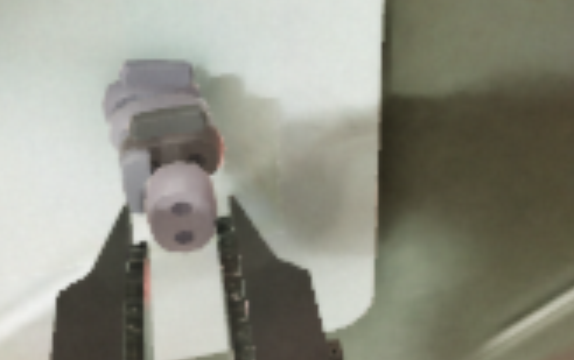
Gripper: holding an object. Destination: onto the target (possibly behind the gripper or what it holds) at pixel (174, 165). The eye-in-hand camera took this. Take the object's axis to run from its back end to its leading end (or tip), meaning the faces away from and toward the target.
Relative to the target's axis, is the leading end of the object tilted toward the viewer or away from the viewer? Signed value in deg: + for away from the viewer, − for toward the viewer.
-8

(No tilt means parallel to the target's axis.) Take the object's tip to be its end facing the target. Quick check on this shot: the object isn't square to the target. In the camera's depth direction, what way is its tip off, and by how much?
Toward the camera, 8°

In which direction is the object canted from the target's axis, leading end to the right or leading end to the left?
Right

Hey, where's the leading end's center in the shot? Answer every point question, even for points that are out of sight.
(180, 194)

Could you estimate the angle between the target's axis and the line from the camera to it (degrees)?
41°

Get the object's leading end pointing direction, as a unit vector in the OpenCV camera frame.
[-0.08, -0.66, 0.74]

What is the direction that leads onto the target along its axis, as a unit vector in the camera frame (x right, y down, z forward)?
[-0.17, -0.53, 0.83]

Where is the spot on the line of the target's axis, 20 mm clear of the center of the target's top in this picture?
(190, 233)

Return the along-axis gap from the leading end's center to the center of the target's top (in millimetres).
9 mm

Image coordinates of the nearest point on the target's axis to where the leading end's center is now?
(181, 193)

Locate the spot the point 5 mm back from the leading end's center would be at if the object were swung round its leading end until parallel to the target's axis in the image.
(184, 211)

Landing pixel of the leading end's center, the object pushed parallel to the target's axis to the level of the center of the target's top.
(173, 165)
